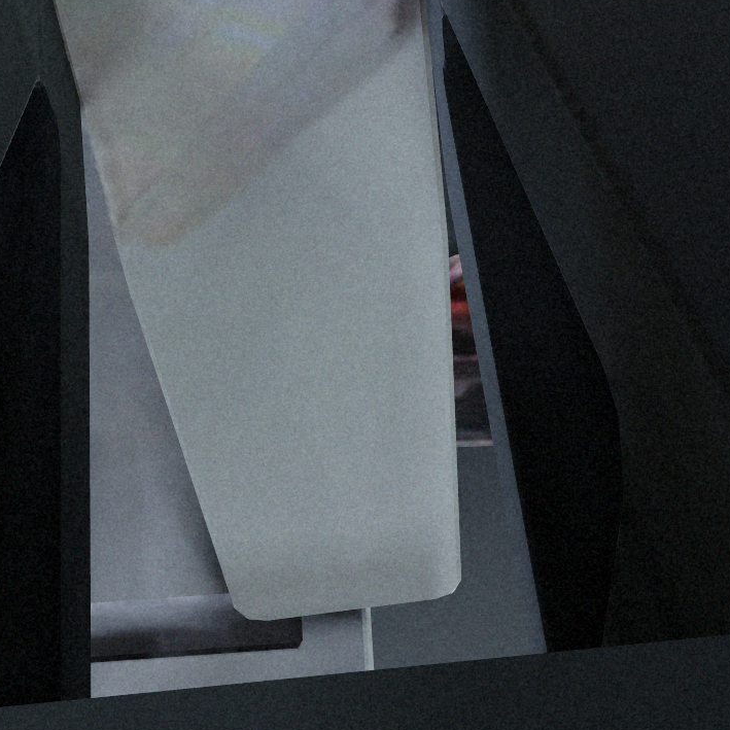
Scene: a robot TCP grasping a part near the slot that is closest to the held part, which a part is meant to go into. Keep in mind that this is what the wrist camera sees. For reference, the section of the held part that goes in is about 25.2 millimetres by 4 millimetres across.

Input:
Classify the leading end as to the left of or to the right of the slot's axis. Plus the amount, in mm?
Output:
18.8 mm right
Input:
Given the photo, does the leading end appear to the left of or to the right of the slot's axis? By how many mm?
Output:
18.8 mm right
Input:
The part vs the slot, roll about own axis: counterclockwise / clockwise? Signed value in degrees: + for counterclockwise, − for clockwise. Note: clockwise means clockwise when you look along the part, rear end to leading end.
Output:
2
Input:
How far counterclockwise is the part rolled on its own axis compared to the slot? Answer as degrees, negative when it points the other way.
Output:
2
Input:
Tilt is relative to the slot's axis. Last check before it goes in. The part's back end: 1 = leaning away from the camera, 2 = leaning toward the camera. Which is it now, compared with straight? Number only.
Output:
1
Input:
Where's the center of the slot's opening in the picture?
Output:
(174, 626)
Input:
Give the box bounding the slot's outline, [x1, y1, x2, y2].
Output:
[45, 588, 302, 666]
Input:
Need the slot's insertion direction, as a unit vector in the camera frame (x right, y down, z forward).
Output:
[0.08, 0.54, 0.84]
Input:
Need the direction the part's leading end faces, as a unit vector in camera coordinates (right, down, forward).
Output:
[0.09, 0.63, 0.77]
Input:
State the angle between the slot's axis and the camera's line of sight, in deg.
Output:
27
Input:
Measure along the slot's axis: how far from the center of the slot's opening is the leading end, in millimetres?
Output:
1.4 mm
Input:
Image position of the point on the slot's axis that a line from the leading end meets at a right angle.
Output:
(172, 621)
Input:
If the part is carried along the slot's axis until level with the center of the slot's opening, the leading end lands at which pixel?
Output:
(345, 605)
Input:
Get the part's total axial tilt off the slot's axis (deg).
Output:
7
